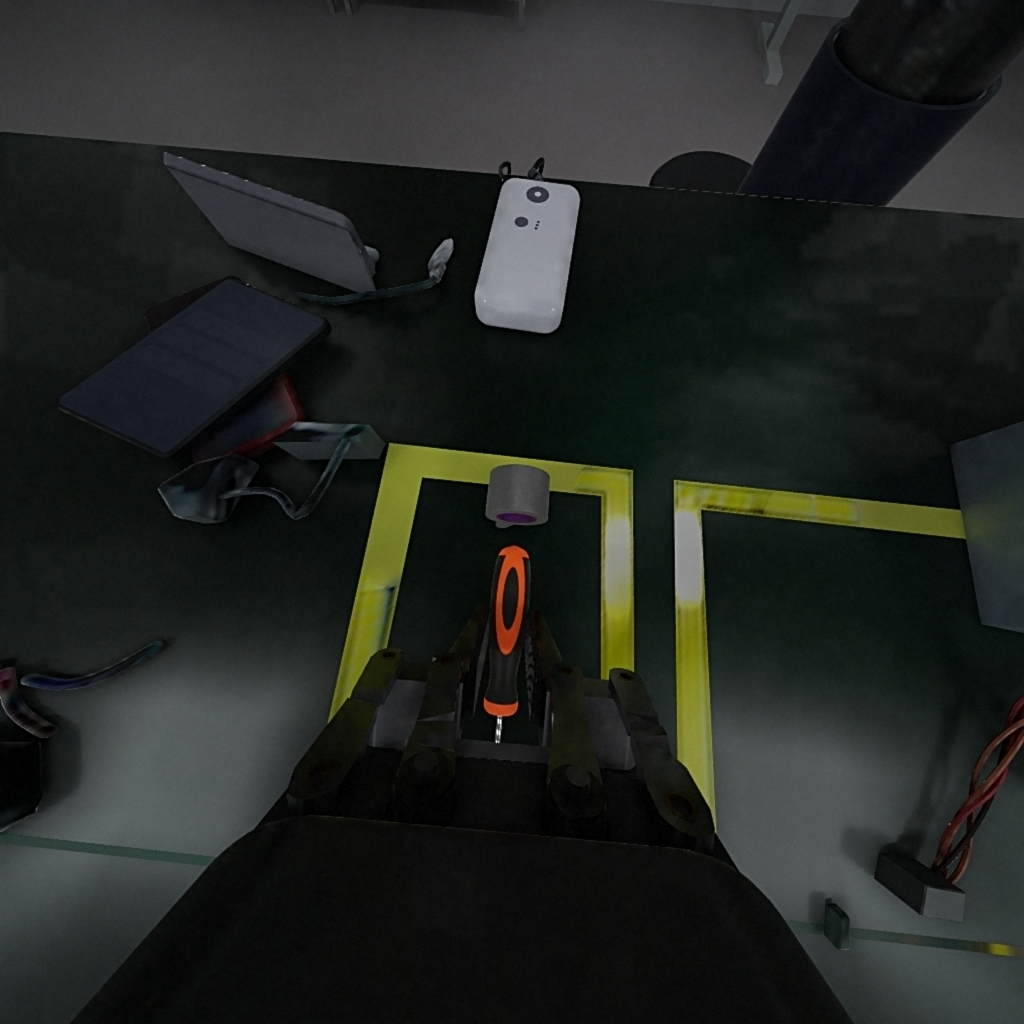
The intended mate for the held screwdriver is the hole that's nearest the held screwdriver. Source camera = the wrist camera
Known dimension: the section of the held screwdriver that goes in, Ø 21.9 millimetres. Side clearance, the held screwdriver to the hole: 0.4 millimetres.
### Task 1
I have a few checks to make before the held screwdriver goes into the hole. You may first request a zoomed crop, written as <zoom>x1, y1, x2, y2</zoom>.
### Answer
<zoom>400, 480, 600, 680</zoom>
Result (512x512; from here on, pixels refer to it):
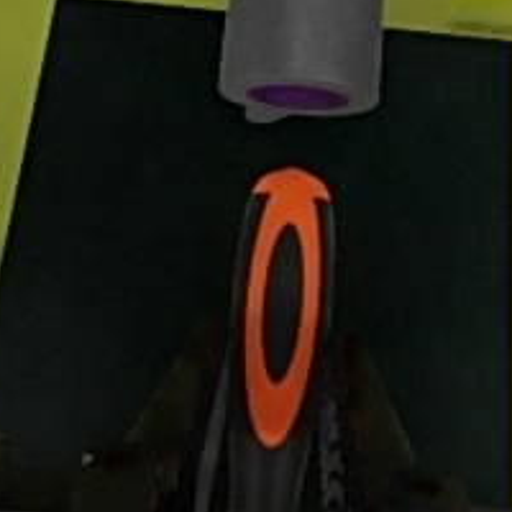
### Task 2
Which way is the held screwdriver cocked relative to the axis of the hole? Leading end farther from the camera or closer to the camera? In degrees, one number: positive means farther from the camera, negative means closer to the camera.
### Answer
0
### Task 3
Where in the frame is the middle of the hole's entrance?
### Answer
(298, 98)
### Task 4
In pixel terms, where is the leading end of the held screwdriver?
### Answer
(293, 168)
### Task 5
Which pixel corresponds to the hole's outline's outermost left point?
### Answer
(251, 94)
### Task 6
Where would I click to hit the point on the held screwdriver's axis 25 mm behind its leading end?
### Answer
(283, 277)
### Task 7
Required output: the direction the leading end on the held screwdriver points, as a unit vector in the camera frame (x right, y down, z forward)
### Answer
[0.09, -0.96, 0.25]
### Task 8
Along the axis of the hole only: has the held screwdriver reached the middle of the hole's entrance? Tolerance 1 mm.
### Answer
No
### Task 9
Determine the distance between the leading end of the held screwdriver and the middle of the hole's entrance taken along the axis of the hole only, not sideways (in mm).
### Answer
17.5
